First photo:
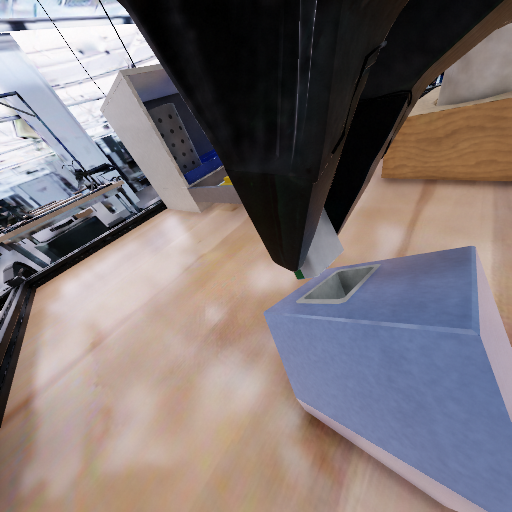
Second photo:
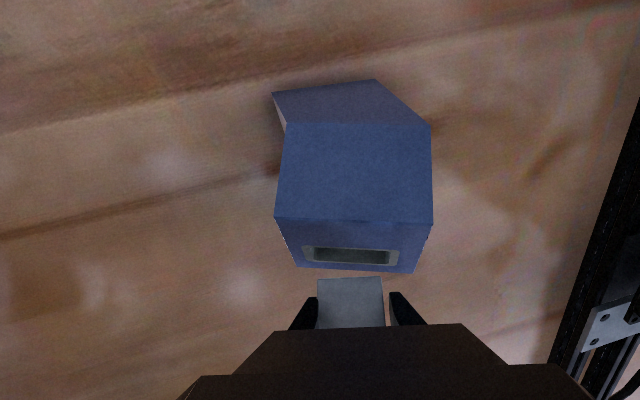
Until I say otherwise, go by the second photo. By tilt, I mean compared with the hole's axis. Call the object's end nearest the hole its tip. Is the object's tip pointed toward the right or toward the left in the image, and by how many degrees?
Toward the left, 6.6°

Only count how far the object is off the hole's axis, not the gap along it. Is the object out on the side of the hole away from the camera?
Yes
